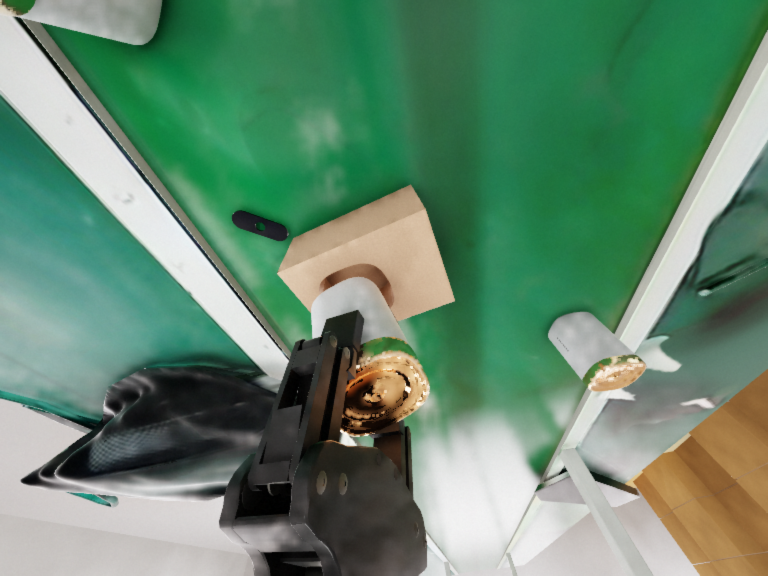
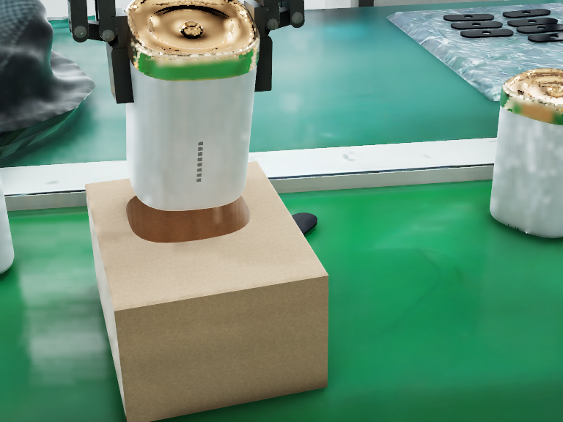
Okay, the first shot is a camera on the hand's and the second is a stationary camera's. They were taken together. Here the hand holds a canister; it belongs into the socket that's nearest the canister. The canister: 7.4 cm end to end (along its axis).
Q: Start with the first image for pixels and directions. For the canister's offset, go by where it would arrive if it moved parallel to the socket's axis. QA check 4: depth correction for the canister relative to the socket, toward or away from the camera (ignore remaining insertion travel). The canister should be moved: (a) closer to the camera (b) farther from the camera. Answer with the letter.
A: a
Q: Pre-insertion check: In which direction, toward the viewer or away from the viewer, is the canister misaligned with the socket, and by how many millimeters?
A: Away from the viewer, 1.3 mm
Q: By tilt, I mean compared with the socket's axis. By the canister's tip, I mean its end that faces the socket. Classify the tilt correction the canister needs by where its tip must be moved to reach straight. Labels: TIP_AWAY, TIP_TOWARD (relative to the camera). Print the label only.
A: TIP_TOWARD
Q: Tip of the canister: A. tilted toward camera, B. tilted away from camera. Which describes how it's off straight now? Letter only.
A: B
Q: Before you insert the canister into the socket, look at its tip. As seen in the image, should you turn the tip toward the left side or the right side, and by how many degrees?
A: The right side, 10.7 degrees
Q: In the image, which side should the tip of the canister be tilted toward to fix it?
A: Right
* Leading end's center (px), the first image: (351, 310)
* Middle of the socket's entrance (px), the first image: (357, 295)
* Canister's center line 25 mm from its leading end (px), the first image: (357, 332)
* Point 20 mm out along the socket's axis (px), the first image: (357, 313)
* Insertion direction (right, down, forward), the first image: [-0.08, -0.60, 0.79]
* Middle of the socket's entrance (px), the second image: (187, 211)
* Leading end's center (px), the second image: (185, 175)
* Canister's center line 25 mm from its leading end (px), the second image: (187, 127)
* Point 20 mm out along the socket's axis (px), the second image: (184, 169)
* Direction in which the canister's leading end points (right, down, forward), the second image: [-0.10, 0.76, 0.65]
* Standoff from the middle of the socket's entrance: 15.0 mm
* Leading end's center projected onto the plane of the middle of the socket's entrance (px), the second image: (188, 205)
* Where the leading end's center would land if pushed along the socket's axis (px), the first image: (351, 296)
